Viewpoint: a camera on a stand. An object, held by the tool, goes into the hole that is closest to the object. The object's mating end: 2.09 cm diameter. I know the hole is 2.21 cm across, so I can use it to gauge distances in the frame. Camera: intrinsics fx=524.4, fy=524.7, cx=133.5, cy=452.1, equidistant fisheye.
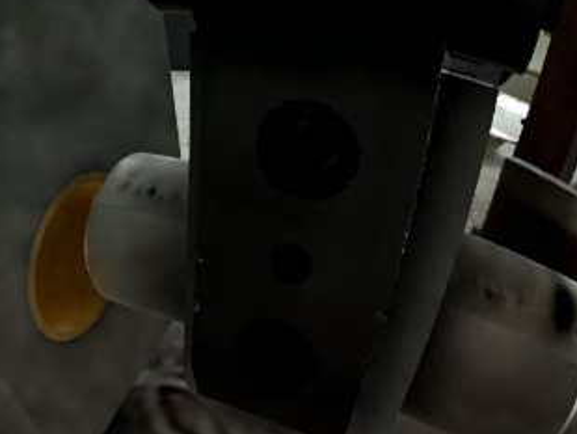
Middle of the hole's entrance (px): (84, 258)
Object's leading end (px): (123, 225)
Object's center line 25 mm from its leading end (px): (302, 274)
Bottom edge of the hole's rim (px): (65, 332)
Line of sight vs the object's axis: 61°
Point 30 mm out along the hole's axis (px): (290, 322)
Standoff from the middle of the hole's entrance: 4.6 mm
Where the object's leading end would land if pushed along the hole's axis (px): (95, 219)
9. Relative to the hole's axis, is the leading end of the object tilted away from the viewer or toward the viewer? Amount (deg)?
1° away
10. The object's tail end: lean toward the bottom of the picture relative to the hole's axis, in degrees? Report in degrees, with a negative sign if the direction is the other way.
-1
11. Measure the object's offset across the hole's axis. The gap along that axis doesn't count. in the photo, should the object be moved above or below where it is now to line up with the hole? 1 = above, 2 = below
2
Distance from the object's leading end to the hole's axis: 5.8 mm
